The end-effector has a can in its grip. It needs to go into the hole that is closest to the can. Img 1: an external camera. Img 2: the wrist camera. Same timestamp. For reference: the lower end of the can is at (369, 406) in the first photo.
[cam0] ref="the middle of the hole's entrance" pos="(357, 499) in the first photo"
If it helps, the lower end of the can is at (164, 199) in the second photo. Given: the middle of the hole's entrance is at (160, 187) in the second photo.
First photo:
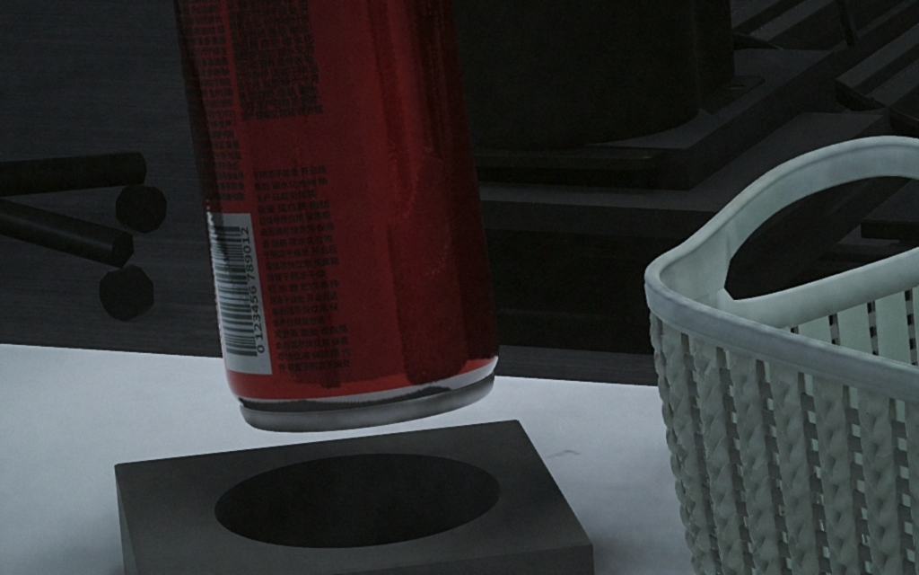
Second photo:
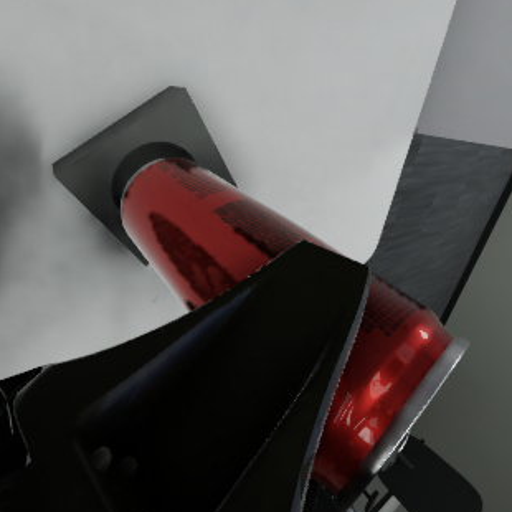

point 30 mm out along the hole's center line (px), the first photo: (347, 363)
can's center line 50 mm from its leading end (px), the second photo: (209, 241)
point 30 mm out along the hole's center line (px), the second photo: (176, 203)
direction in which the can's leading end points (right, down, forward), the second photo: [-0.60, -0.45, 0.66]
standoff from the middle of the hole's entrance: 0.0209 m
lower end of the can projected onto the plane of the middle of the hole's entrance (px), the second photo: (153, 188)
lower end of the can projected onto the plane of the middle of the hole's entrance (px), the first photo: (376, 500)
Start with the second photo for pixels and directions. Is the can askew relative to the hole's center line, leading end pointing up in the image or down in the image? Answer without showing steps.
up
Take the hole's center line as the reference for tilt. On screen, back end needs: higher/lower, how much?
Higher, 6°
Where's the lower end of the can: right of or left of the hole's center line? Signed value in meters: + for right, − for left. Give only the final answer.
-0.0042
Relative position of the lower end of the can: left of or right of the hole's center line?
left
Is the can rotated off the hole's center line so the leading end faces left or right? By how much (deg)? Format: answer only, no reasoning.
left, 6 deg
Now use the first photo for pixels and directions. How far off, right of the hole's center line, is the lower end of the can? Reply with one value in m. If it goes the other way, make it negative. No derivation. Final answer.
0.0039
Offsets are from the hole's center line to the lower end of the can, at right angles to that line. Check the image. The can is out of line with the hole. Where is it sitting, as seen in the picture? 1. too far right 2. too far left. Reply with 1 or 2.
1
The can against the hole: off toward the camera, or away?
toward the camera
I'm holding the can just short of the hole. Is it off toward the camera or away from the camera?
It's off toward the camera.
